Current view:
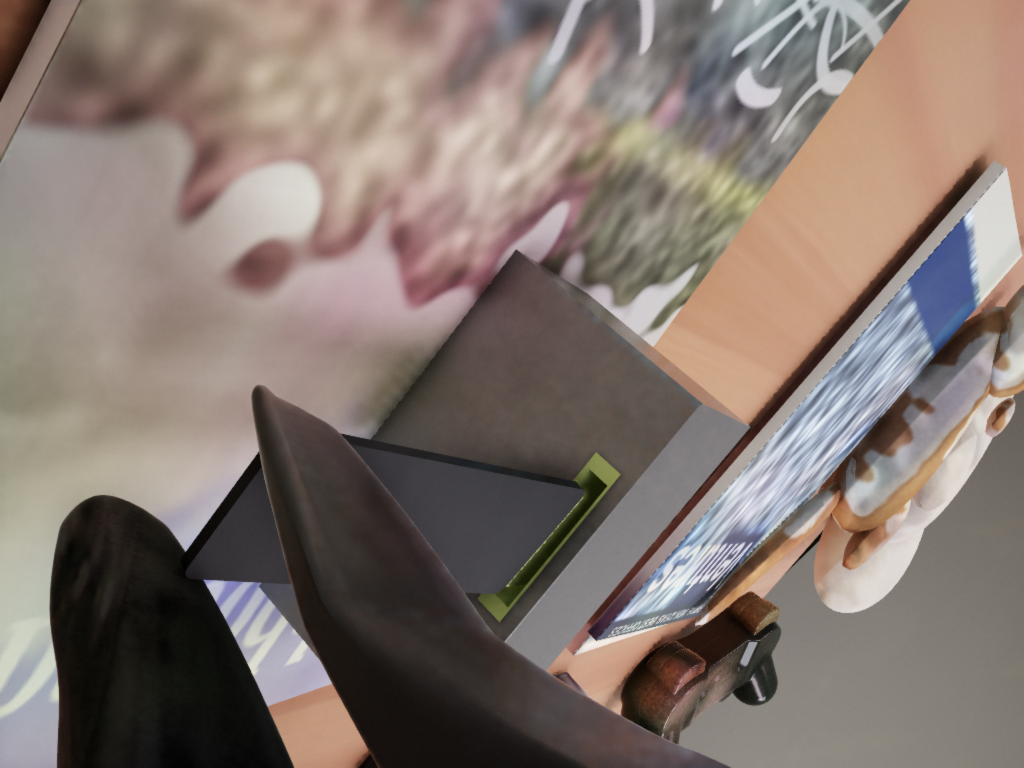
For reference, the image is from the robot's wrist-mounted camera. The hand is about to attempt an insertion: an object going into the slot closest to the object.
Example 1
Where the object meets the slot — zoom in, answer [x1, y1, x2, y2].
[50, 198, 620, 768]
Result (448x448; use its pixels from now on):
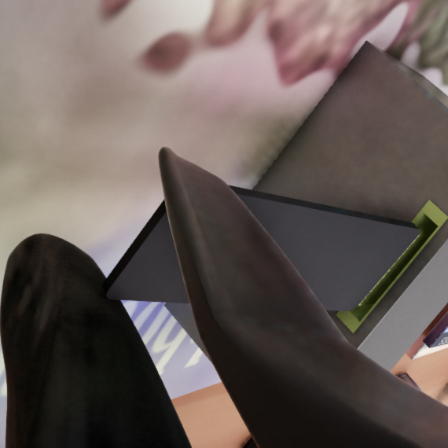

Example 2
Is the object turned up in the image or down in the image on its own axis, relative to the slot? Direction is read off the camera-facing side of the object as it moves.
down

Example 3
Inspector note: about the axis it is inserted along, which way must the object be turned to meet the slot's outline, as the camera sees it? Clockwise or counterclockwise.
counterclockwise

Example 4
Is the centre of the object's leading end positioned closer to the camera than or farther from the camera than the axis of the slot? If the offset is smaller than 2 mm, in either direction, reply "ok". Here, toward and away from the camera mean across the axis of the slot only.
ok

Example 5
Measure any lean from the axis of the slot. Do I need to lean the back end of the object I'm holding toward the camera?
Yes.

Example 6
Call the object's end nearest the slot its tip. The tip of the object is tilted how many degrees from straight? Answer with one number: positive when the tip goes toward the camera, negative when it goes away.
+13°
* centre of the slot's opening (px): (390, 267)
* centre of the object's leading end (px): (385, 268)
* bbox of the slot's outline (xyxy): [345, 211, 438, 321]
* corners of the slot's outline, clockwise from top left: (422, 211), (438, 226), (359, 321), (345, 306)
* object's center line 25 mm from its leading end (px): (312, 259)
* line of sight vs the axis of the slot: 23°
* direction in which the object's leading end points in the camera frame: [0.61, 0.19, 0.77]
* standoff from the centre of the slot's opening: 3 mm
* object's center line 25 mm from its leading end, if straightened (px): (336, 267)
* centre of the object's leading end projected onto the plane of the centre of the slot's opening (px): (390, 268)
